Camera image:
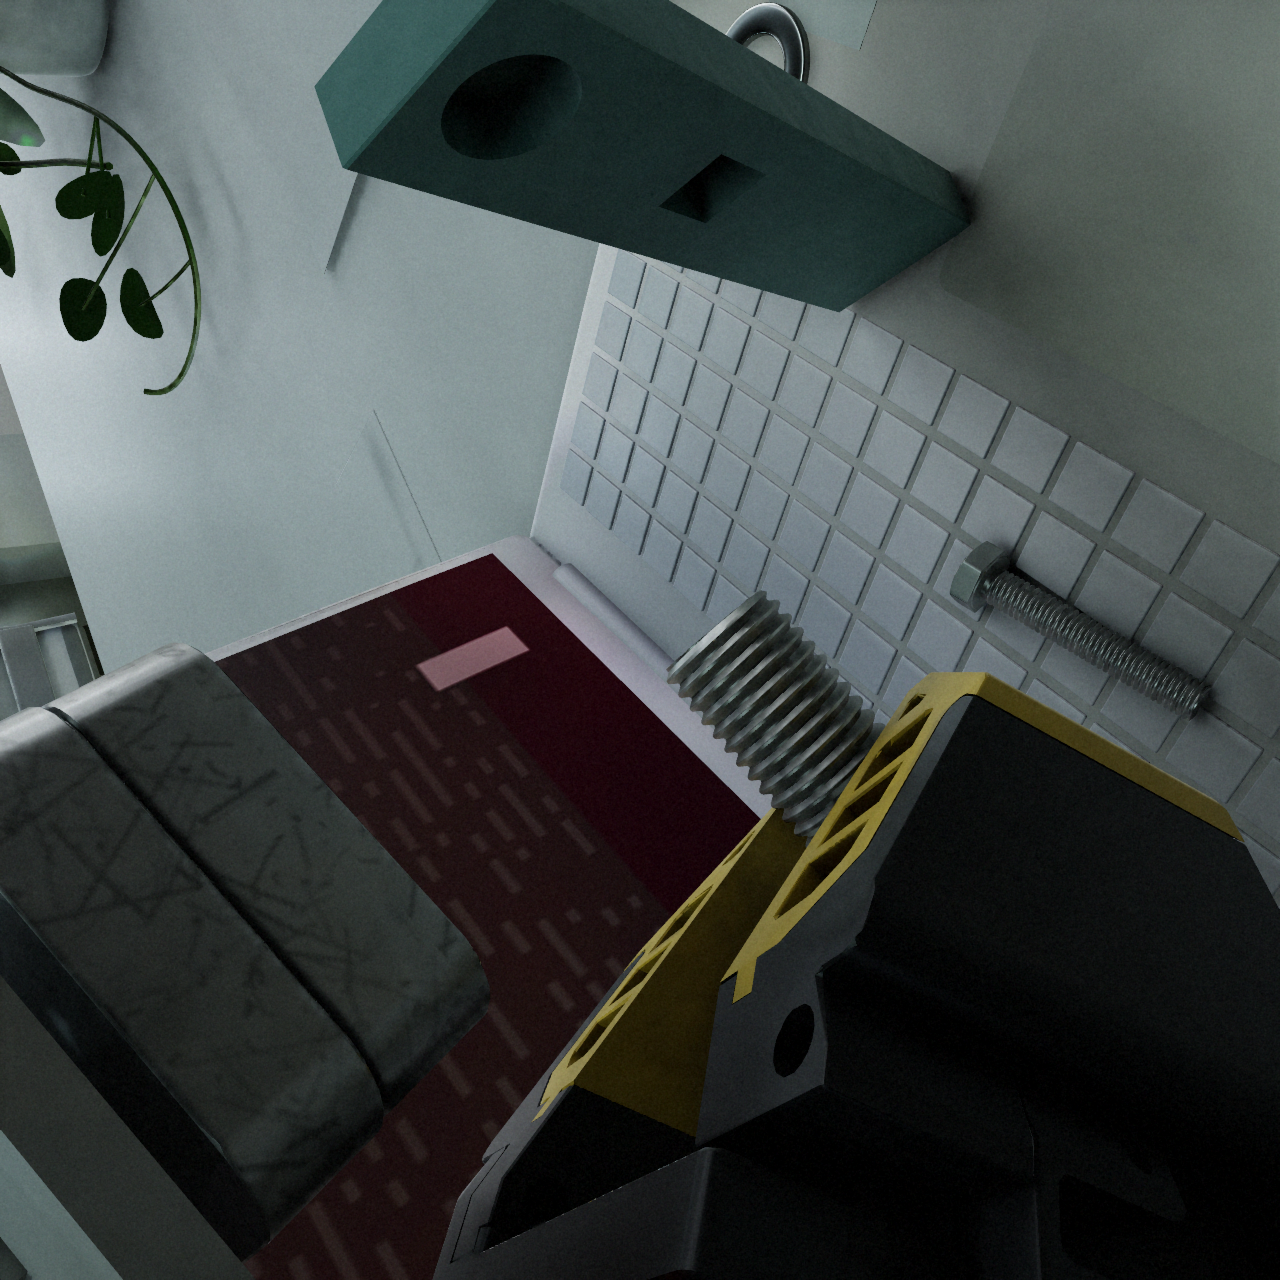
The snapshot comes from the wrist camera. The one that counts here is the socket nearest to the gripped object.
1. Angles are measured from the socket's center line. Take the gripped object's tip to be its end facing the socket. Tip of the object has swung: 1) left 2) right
1
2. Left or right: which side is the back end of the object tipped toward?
Right
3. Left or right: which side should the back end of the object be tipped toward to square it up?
Left
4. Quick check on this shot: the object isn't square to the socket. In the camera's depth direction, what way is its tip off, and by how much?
Toward the camera, 7°
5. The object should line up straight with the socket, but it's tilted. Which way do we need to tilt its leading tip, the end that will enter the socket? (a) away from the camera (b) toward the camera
a
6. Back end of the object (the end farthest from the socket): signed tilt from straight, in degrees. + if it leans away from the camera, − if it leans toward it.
7°
